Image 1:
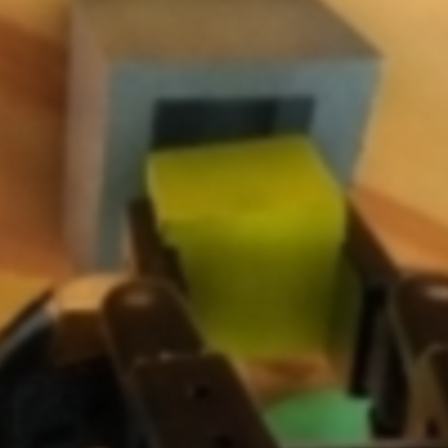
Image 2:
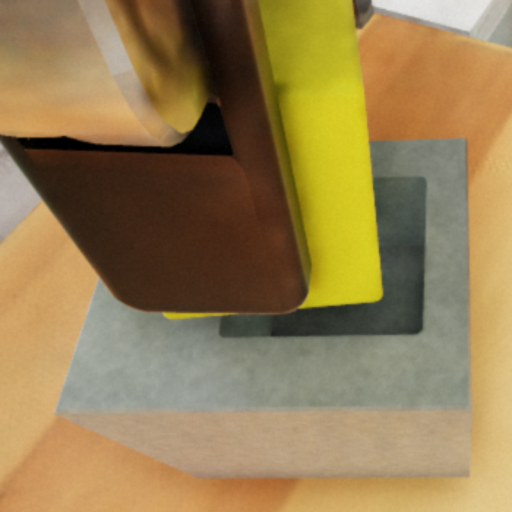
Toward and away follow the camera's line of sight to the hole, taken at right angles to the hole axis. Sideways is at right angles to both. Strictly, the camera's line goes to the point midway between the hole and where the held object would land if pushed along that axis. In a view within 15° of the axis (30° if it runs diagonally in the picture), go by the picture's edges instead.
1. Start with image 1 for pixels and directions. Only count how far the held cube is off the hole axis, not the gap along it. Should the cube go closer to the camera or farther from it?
Closer

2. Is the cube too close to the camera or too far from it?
Too far

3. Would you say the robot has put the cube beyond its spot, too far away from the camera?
Yes

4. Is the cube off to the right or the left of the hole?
It's off to the left.

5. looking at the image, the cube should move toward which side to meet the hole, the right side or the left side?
the right side

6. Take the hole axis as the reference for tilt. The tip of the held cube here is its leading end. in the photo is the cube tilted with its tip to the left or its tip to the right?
right

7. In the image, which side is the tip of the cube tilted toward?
Right

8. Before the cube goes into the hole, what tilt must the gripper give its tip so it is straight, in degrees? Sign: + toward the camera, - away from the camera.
+8°

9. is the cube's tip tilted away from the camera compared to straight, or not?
yes

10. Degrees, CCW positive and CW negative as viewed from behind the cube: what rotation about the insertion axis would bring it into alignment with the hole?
-9°

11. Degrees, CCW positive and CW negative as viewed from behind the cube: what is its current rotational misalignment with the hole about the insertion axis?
9°

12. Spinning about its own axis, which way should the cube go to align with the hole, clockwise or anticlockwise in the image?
It should go clockwise.
